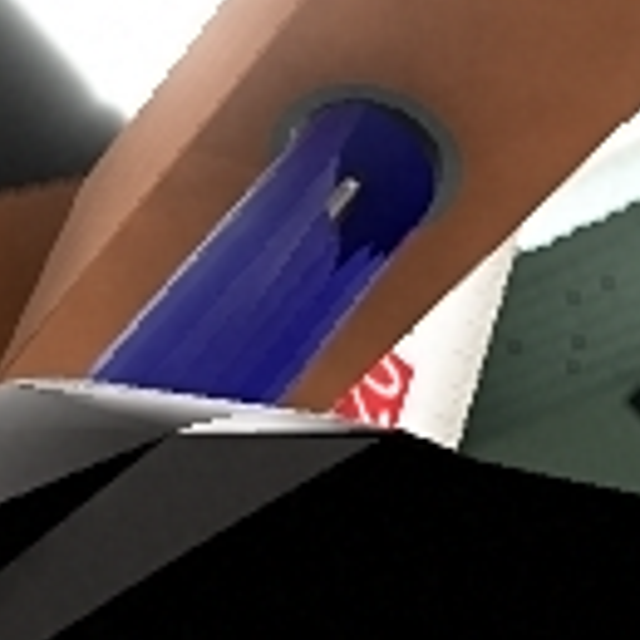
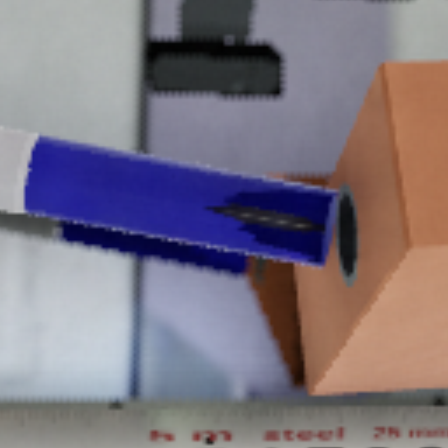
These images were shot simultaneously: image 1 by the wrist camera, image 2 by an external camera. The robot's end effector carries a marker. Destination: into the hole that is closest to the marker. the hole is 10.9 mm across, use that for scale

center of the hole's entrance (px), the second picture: (346, 235)
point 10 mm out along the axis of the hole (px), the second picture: (270, 237)
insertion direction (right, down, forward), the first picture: [0.33, -0.68, 0.65]
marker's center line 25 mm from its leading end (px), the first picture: (206, 364)
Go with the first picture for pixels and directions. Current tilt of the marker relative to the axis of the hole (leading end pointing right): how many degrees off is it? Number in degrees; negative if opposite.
12.9
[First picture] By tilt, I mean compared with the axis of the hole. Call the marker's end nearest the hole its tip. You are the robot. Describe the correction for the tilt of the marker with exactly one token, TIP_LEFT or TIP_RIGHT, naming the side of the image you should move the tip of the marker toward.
TIP_LEFT
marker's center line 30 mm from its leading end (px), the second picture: (98, 186)
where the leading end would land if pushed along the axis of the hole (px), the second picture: (348, 228)
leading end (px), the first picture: (366, 169)
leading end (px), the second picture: (329, 229)
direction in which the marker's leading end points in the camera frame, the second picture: [0.98, 0.18, 0.04]
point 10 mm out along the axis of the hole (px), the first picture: (334, 254)
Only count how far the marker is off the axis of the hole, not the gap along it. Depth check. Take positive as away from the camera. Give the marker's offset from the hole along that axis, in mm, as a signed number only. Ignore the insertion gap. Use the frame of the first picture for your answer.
-2
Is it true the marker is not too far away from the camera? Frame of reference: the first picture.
Yes
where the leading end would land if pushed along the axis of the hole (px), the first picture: (374, 146)
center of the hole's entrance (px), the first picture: (364, 163)
